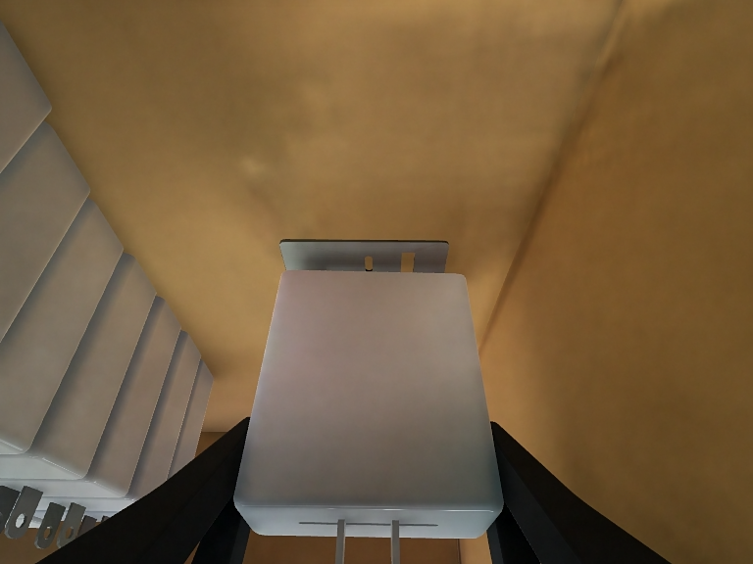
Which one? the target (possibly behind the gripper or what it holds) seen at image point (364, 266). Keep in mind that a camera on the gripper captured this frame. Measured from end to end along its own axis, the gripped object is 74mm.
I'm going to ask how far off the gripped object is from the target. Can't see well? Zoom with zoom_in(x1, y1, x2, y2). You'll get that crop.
zoom_in(150, 80, 620, 550)
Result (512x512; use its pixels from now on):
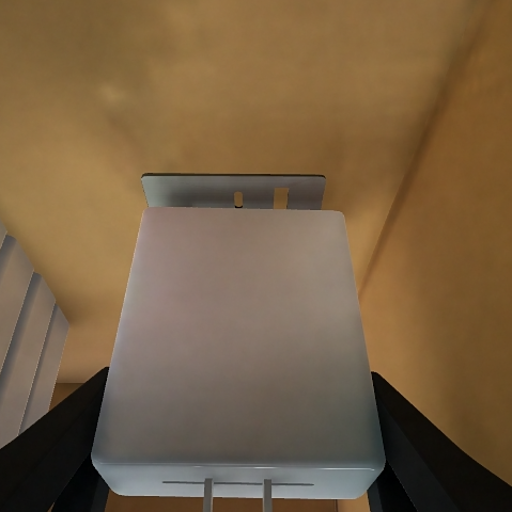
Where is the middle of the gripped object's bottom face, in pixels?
(243, 239)
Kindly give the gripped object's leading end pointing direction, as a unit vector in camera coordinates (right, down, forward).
[0.01, -0.74, 0.67]
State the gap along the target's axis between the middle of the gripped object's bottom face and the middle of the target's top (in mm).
11.0
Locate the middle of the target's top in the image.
(234, 202)
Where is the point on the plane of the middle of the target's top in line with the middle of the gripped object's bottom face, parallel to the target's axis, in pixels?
(243, 208)
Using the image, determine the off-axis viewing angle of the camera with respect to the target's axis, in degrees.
50.9
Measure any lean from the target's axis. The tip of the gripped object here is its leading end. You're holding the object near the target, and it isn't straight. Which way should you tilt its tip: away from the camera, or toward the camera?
toward
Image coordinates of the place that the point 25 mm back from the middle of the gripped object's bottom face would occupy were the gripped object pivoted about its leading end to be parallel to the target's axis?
(241, 321)
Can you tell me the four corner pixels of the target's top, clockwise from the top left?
(138, 175), (327, 176), (317, 226), (152, 225)
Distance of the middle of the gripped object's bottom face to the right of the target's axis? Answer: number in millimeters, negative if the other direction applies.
+2.9
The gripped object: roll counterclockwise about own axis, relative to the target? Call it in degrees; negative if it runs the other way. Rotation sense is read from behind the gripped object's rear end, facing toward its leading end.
-1.4
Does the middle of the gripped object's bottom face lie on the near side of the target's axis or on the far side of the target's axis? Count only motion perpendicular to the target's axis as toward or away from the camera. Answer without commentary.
far side
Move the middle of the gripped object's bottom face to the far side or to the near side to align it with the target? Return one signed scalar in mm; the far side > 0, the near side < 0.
-2.7
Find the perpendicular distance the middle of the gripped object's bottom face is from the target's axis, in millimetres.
3.9
